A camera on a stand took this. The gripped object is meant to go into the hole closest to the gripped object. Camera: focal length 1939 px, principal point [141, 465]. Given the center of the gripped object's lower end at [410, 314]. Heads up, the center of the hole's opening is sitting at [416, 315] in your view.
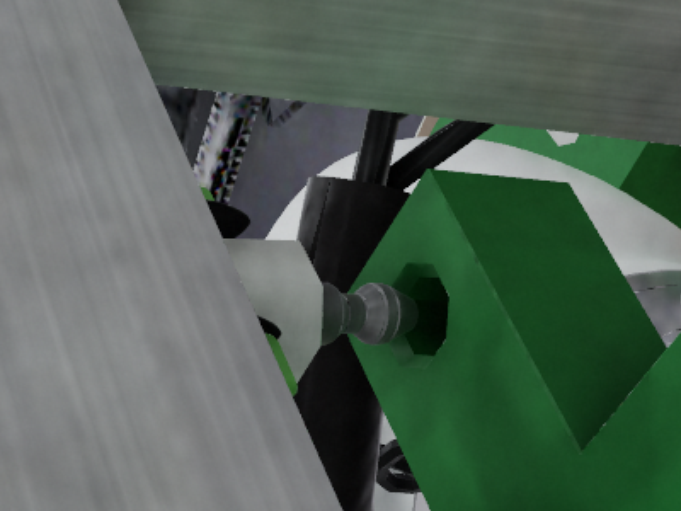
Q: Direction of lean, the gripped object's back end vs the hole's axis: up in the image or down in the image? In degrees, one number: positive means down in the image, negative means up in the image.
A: 2

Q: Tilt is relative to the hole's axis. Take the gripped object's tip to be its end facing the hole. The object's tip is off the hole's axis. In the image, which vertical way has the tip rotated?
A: Up

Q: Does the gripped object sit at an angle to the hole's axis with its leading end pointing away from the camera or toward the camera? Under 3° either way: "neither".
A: neither

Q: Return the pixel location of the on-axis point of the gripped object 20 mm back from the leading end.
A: [261, 313]

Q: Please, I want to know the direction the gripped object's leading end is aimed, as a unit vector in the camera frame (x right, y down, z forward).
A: [0.88, -0.03, 0.48]

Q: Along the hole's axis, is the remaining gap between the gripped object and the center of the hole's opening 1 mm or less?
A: yes

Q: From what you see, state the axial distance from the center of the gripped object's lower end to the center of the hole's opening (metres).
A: 0.0008 m

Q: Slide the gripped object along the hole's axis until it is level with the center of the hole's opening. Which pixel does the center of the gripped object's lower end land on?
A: [415, 314]
